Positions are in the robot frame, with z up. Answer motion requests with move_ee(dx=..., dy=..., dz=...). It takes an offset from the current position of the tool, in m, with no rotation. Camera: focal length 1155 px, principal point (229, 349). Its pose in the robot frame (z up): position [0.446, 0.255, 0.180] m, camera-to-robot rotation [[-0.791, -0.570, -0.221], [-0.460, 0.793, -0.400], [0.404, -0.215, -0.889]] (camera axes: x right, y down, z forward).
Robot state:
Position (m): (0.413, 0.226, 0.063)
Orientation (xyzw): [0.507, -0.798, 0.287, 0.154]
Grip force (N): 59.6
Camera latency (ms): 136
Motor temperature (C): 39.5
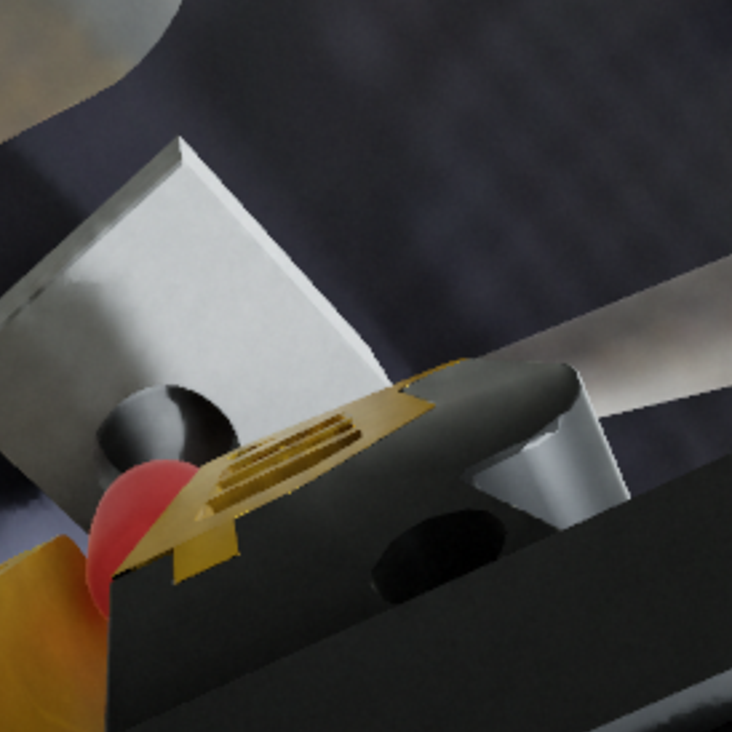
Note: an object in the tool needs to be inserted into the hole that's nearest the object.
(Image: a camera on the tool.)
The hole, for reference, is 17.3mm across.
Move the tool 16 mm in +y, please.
move_ee(dx=0.000, dy=0.016, dz=0.000)
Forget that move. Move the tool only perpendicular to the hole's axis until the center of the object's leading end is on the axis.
move_ee(dx=0.003, dy=-0.003, dz=0.002)
